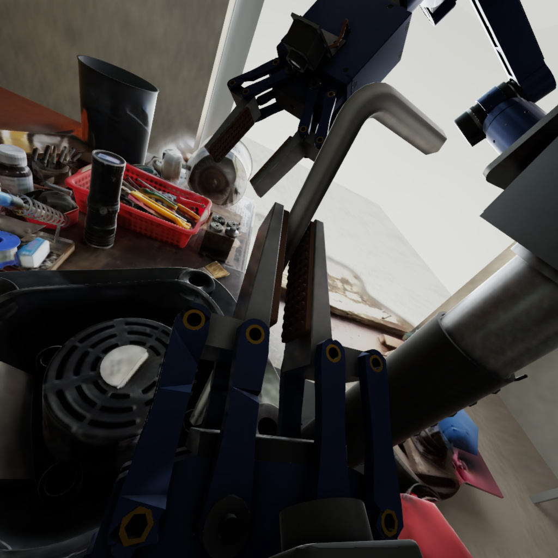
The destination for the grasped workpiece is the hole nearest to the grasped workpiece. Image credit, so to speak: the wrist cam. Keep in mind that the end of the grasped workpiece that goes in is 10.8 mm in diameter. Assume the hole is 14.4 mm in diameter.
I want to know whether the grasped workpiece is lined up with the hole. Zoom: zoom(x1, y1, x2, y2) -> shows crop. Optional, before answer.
zoom(120, 370, 220, 470)
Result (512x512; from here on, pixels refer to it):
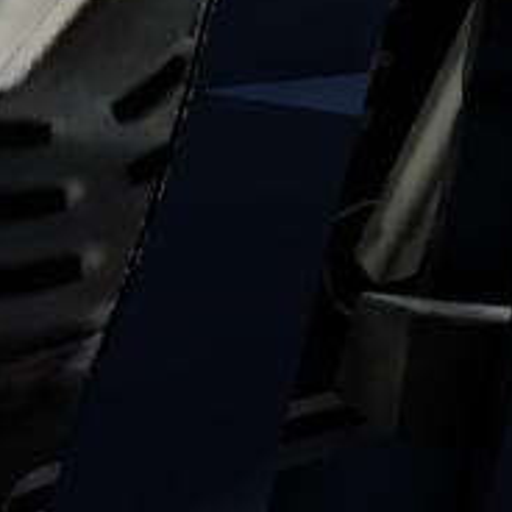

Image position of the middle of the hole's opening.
[378, 265]

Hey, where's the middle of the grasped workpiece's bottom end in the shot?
[384, 260]

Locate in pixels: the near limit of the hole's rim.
[350, 313]

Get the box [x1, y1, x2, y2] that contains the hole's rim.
[327, 214, 427, 318]

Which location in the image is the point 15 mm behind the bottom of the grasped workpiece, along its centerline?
[411, 207]

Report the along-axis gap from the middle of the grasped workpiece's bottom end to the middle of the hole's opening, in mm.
2.9

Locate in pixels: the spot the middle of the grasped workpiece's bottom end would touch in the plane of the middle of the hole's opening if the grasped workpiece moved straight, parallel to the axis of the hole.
[379, 268]

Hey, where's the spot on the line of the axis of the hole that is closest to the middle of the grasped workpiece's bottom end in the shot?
[382, 257]

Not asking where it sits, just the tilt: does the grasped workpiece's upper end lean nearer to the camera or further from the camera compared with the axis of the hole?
further

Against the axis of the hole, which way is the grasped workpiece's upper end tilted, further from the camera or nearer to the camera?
further
